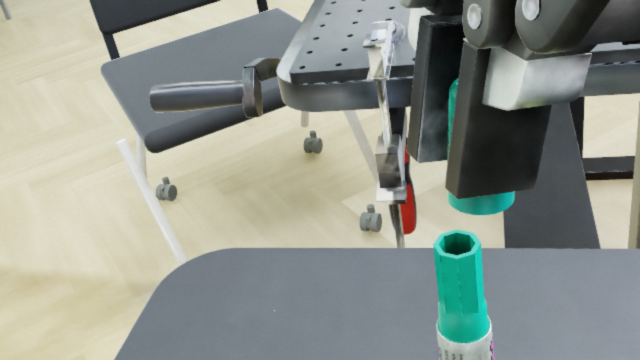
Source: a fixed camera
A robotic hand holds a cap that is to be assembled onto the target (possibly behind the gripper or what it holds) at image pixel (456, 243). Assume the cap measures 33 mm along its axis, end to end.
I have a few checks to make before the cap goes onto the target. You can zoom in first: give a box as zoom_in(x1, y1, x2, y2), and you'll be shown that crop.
zoom_in(380, 110, 570, 300)
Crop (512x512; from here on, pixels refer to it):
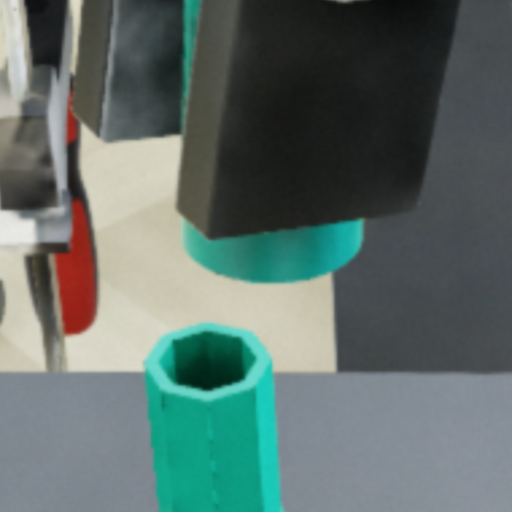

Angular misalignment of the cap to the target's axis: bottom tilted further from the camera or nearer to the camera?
Nearer

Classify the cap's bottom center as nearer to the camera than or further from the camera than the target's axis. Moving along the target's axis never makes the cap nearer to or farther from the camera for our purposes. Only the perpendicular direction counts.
Nearer

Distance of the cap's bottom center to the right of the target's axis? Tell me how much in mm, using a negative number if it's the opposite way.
6.9

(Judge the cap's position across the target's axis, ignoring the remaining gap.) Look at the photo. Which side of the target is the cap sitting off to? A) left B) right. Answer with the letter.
B

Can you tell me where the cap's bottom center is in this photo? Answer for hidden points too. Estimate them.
[269, 236]

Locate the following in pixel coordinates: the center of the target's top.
[207, 360]

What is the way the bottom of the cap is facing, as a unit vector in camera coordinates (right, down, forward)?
[0.11, 0.86, 0.49]

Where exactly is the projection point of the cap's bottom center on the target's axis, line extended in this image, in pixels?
[195, 224]

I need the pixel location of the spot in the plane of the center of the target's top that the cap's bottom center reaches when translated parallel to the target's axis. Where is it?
[277, 374]

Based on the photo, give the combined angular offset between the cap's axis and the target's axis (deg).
4°

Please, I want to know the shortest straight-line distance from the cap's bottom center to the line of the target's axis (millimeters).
7.5 mm
